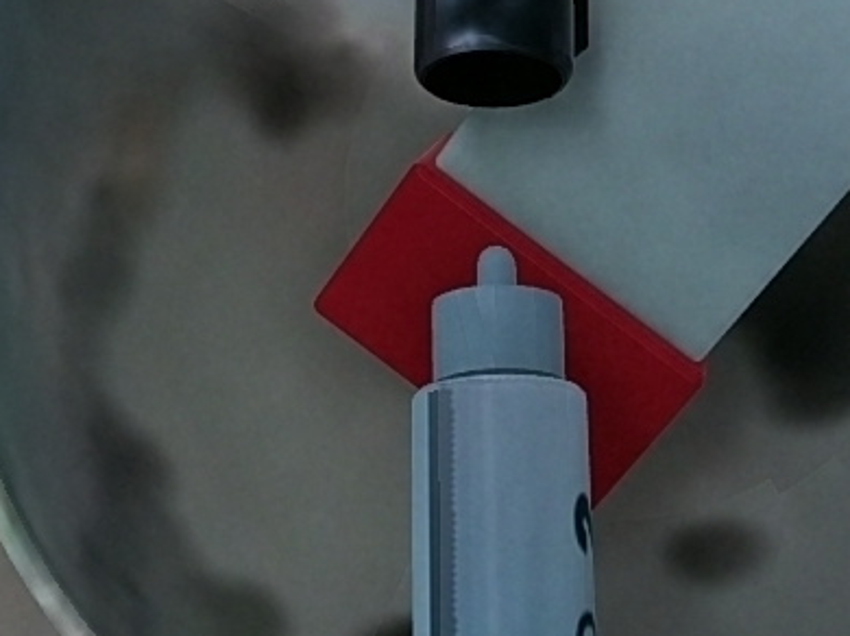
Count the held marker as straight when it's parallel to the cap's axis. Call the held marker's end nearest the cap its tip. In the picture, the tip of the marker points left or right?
left
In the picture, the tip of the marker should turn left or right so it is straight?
right
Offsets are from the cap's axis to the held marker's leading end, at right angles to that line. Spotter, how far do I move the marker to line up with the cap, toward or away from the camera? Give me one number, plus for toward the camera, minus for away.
-1.8 mm
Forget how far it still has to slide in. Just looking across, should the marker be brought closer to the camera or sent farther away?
farther away
